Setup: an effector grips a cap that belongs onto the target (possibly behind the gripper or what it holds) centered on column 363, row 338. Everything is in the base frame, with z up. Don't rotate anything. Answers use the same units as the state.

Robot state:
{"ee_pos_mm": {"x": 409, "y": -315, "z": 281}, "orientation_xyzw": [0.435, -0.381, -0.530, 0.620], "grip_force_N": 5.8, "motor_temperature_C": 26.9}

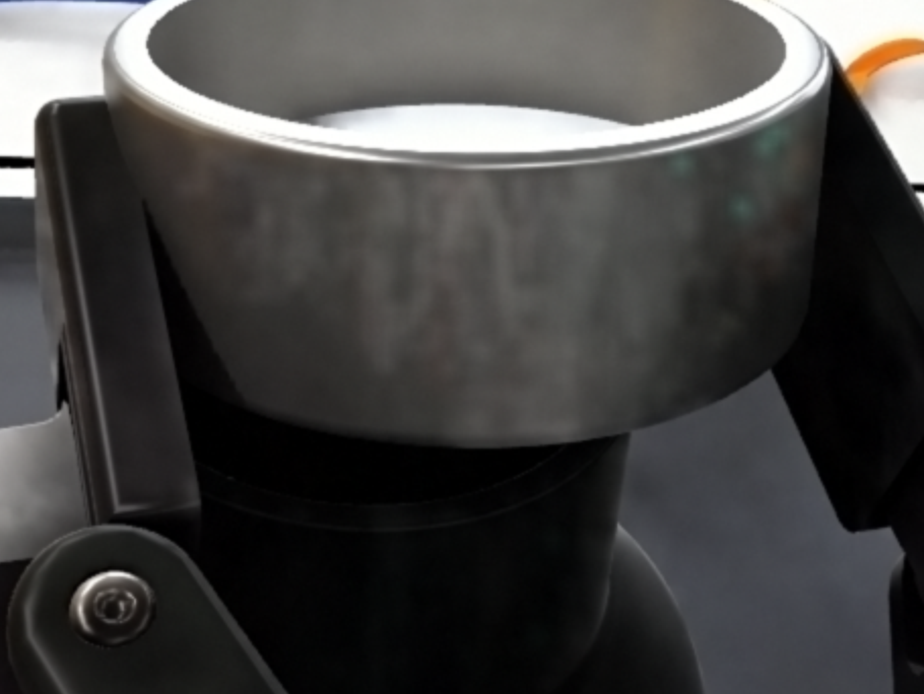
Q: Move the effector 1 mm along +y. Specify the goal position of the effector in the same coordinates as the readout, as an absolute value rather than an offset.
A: {"x": 409, "y": -314, "z": 281}
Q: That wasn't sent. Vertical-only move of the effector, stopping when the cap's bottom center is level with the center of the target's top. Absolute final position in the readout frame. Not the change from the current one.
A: {"x": 409, "y": -315, "z": 272}
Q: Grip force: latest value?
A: 5.8 N
